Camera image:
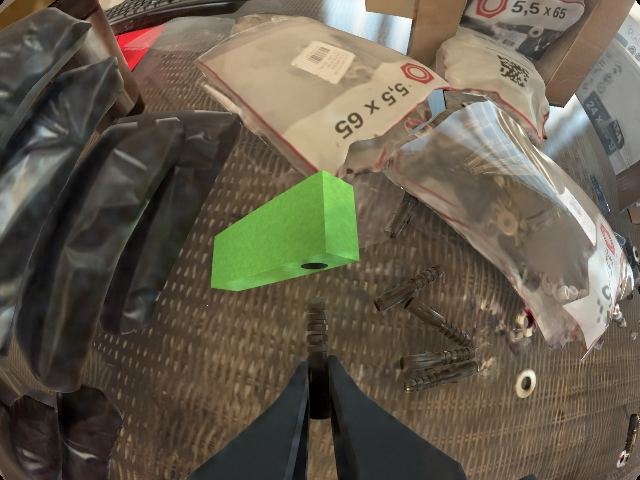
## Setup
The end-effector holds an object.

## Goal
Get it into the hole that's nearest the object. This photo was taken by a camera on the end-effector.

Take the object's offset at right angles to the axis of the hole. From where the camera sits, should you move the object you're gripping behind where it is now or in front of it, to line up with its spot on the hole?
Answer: In front
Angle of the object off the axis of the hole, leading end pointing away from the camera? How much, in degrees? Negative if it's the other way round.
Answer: 3
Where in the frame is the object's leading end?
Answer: (315, 298)
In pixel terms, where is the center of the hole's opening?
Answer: (314, 266)
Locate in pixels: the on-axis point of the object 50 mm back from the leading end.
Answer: (320, 410)
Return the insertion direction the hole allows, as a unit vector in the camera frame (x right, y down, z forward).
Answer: [-0.03, -0.94, 0.33]
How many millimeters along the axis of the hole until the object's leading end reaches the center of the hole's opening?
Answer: 12.4 mm
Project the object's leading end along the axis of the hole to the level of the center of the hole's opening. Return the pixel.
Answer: (315, 270)
